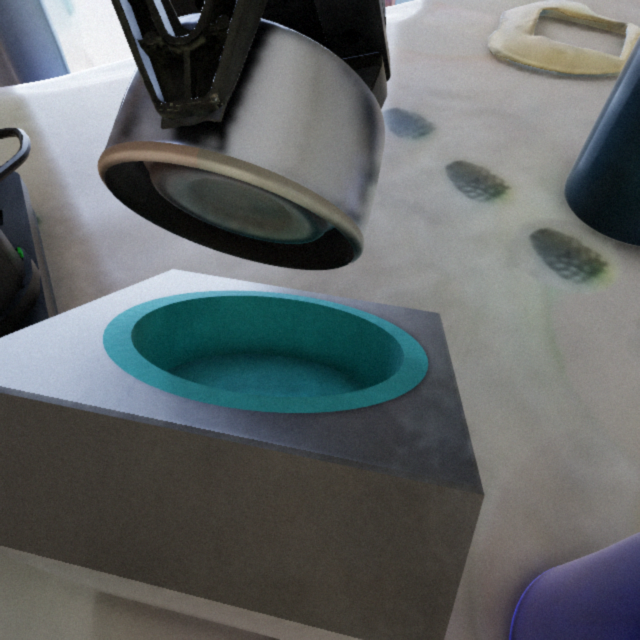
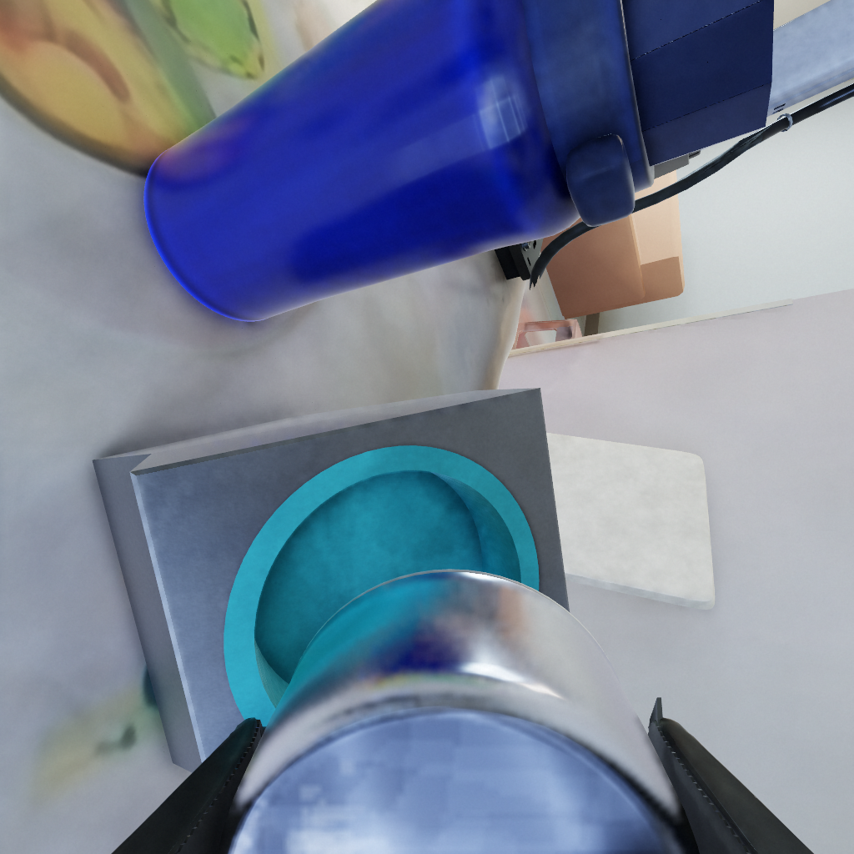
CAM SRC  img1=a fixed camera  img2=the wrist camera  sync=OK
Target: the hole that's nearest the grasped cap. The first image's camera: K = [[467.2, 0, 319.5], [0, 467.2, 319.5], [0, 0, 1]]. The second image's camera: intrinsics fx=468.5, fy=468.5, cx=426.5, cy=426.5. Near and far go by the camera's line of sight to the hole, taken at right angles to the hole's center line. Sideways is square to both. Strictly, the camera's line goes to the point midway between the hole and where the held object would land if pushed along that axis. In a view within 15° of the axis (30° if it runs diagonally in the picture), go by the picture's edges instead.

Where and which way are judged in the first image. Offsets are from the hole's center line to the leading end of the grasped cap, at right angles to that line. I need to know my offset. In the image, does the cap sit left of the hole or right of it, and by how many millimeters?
Left of it, 12.8 mm
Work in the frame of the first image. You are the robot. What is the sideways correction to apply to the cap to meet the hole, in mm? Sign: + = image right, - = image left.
+12.8 mm
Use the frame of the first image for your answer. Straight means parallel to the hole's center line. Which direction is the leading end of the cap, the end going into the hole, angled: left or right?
left
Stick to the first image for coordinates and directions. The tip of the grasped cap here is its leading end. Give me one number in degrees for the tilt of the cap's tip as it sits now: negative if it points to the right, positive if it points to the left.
+11°
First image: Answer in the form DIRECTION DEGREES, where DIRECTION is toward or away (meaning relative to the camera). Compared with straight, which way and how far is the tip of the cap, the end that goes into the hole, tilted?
toward 25
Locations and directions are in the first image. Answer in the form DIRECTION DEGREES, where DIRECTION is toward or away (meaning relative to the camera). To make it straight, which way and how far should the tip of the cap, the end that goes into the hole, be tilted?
away 25
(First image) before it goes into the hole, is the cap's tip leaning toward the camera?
yes
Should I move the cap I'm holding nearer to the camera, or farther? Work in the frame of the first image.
I should move it nearer.
